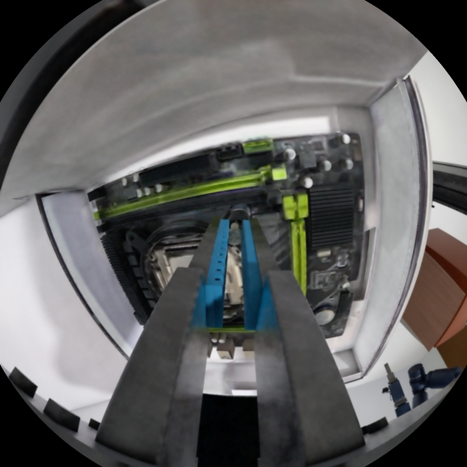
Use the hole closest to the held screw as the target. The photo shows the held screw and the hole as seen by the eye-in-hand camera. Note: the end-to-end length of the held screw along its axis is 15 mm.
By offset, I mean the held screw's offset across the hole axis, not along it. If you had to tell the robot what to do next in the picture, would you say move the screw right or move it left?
I'd say move it right.
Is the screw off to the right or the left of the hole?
It's off to the left.
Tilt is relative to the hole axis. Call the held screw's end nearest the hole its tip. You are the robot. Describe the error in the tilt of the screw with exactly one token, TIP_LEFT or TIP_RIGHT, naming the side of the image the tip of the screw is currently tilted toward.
TIP_LEFT
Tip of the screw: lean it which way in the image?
Right
